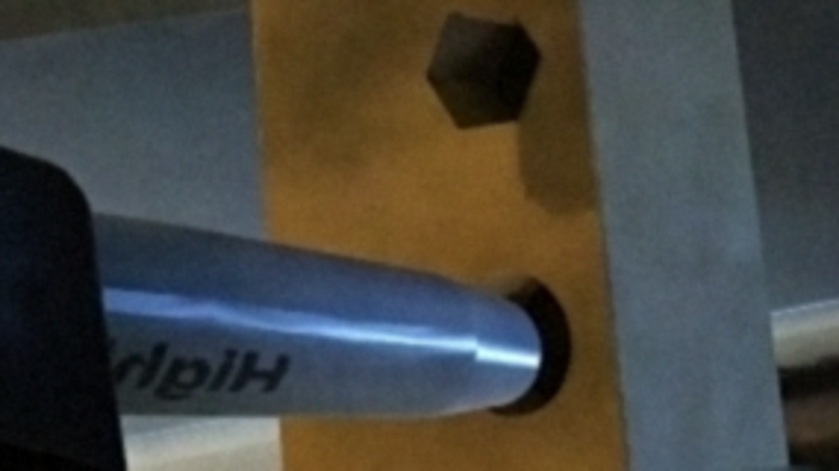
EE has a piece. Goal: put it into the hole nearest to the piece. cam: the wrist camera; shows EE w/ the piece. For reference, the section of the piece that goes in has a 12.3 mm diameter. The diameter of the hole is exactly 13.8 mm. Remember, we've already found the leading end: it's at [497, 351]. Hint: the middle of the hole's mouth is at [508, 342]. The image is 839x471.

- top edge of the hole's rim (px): [504, 269]
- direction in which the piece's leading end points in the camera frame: [0.72, 0.20, 0.67]
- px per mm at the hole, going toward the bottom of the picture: 10.7
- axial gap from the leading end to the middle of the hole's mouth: 12.6 mm
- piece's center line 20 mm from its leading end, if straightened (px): [359, 353]
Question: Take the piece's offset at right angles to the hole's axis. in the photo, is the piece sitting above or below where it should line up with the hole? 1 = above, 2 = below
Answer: 2
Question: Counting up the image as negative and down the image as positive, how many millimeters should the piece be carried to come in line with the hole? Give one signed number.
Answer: -0.8 mm
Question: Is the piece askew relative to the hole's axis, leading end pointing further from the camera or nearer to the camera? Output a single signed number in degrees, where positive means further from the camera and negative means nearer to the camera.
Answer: -1
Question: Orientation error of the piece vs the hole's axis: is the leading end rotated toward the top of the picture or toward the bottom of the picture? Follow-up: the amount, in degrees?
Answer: down, 4°
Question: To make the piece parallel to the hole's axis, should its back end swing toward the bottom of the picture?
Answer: yes
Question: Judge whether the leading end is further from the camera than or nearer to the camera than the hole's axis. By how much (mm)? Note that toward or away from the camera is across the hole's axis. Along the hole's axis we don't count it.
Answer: nearer, 7.2 mm
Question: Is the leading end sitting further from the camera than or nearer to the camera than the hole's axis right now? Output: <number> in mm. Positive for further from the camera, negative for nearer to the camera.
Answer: -7.2
